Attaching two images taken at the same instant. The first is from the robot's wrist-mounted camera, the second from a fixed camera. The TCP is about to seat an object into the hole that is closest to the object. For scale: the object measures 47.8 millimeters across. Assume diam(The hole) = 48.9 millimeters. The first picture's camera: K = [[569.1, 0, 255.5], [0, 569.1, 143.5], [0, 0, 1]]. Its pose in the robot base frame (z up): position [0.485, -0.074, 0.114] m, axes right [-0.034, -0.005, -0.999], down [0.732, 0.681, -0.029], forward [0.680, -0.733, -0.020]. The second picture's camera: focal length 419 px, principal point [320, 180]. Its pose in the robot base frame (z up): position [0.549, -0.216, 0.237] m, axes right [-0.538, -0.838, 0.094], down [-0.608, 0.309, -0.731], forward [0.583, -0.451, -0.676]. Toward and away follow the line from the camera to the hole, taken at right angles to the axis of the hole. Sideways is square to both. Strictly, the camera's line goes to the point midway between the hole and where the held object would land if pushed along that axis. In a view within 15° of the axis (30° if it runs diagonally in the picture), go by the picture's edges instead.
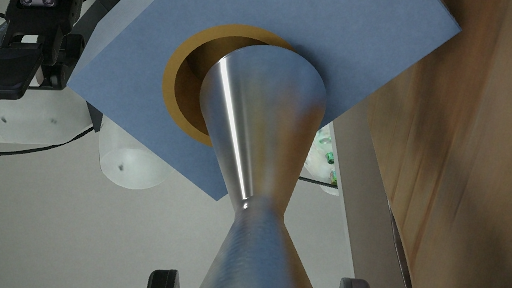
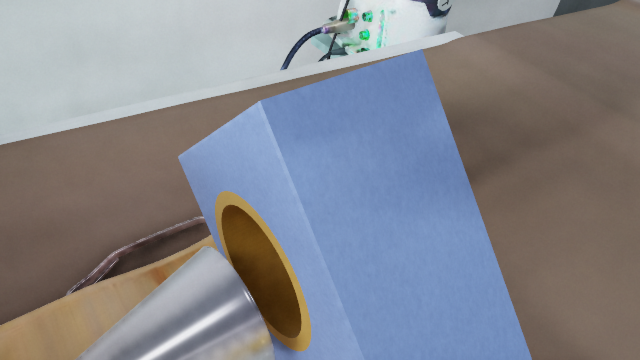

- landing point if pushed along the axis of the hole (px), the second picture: [262, 294]
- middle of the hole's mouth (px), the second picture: [257, 271]
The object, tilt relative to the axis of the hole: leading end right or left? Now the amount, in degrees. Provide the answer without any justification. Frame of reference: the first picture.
1.5 degrees right
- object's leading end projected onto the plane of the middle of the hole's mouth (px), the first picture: [262, 87]
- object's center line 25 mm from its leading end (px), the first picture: [261, 140]
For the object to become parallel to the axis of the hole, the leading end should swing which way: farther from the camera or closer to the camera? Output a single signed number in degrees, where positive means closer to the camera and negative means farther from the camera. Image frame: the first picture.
1.1
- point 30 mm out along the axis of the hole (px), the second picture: [172, 319]
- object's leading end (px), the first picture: [262, 102]
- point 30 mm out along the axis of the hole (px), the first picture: [234, 137]
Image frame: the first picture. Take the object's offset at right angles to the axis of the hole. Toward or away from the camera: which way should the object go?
Away from the camera
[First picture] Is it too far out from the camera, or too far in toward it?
Too far in toward the camera, 2.7 mm.
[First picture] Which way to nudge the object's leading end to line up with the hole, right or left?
left
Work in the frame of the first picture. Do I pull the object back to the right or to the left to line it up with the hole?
left
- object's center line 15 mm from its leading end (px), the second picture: [194, 335]
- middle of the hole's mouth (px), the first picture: [236, 92]
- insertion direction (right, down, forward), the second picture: [0.78, -0.37, 0.51]
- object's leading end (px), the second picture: [235, 310]
